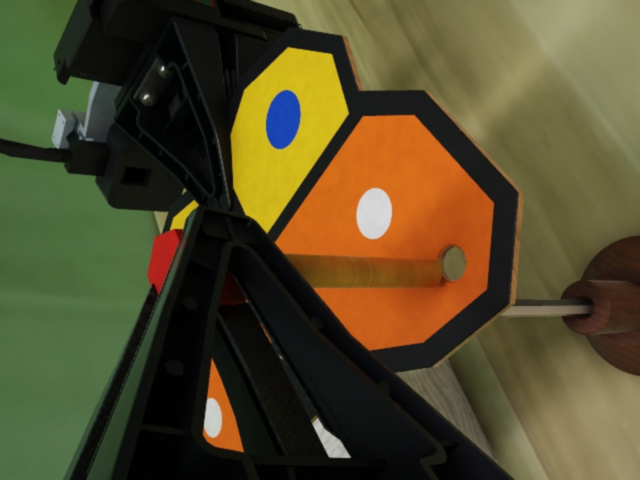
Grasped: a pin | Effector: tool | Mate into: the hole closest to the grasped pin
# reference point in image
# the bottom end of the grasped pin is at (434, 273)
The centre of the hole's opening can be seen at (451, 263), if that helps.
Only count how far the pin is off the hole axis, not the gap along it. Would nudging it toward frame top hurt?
No
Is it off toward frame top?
No
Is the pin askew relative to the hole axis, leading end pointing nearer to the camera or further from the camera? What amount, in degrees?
0°
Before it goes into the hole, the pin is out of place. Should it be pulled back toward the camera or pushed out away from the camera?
Pulled back
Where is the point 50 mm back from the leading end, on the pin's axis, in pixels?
(291, 271)
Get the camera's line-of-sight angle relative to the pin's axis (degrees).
41°
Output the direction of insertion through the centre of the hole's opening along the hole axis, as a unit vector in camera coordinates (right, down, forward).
[0.77, 0.04, 0.63]
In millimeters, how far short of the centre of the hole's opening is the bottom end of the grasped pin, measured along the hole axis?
2.4 mm
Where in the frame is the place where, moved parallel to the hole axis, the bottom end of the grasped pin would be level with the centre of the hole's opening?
(440, 273)
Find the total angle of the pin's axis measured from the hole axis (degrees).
0°
